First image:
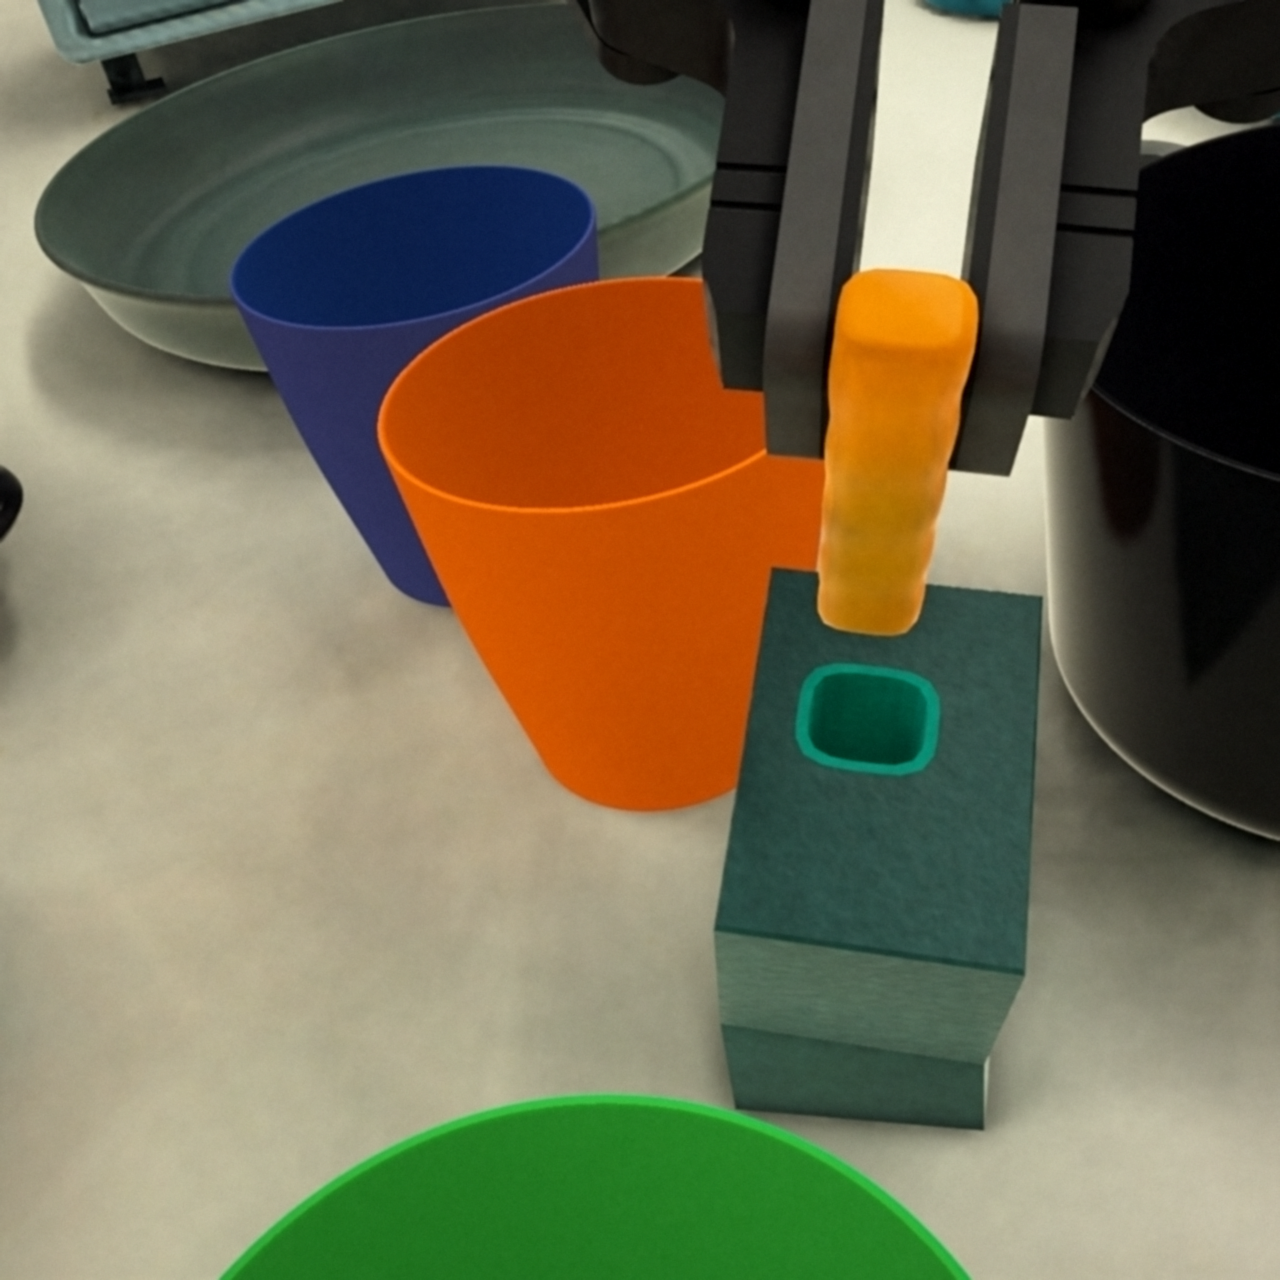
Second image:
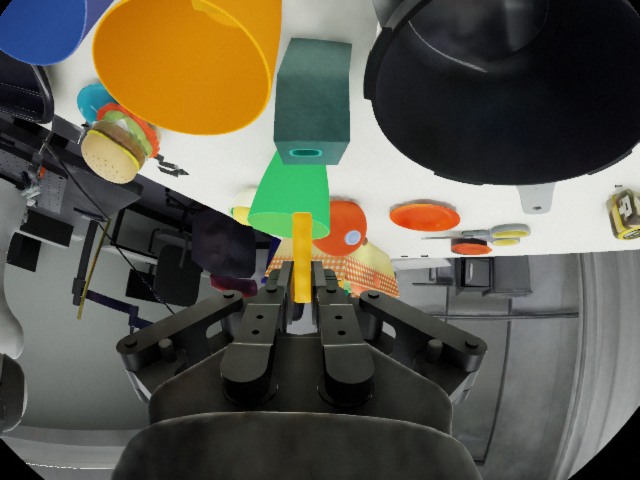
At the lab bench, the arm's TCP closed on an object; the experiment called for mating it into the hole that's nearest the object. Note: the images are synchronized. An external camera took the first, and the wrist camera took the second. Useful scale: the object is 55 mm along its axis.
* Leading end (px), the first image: [868, 601]
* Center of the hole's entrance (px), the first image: [867, 717]
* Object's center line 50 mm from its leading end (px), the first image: [900, 343]
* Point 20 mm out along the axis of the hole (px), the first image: [877, 639]
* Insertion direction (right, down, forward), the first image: [0.07, 0.52, 0.85]
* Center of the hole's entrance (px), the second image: [305, 153]
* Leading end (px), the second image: [302, 212]
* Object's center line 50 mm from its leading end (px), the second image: [302, 293]
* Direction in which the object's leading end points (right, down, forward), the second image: [0.01, -0.98, -0.20]
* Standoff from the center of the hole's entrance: 34 mm
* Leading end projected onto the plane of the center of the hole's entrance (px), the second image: [302, 154]
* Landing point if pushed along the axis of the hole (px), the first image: [851, 742]

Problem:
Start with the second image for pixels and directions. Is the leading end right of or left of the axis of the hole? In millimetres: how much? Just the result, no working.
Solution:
Left, 2 mm

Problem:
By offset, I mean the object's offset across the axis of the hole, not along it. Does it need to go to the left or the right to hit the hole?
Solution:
right

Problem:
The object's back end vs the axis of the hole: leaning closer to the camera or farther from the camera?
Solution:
Farther

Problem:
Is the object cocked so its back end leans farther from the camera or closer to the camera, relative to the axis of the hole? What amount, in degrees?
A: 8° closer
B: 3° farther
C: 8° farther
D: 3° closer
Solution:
C

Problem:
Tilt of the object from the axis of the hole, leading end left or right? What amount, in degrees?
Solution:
0°

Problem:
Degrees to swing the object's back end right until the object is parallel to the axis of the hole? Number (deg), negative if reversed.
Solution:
0

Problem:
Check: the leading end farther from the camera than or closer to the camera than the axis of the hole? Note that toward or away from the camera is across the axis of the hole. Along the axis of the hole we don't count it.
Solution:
Farther

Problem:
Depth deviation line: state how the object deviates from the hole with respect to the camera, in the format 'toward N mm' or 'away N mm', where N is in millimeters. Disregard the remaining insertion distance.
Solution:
away 4 mm
